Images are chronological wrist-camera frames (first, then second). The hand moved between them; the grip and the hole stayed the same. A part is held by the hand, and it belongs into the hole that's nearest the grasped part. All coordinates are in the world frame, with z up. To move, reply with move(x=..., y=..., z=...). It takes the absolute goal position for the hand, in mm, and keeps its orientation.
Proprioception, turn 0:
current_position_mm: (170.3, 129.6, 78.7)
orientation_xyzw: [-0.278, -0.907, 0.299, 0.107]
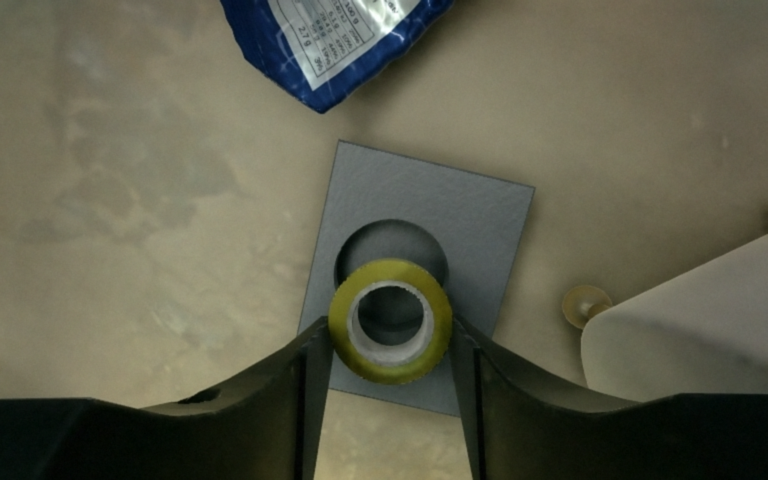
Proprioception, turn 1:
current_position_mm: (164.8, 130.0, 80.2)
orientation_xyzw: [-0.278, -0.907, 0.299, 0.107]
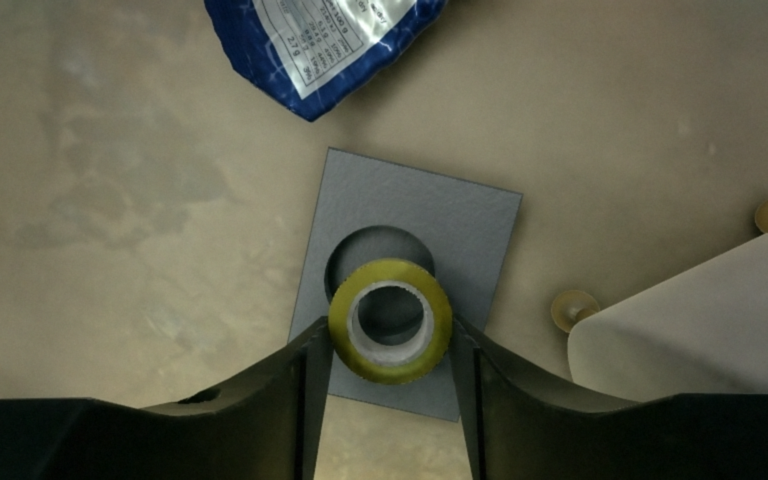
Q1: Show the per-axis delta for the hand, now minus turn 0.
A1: (-5.5, 0.4, 1.5)

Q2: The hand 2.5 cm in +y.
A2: move(x=164.8, y=155.0, z=80.2)
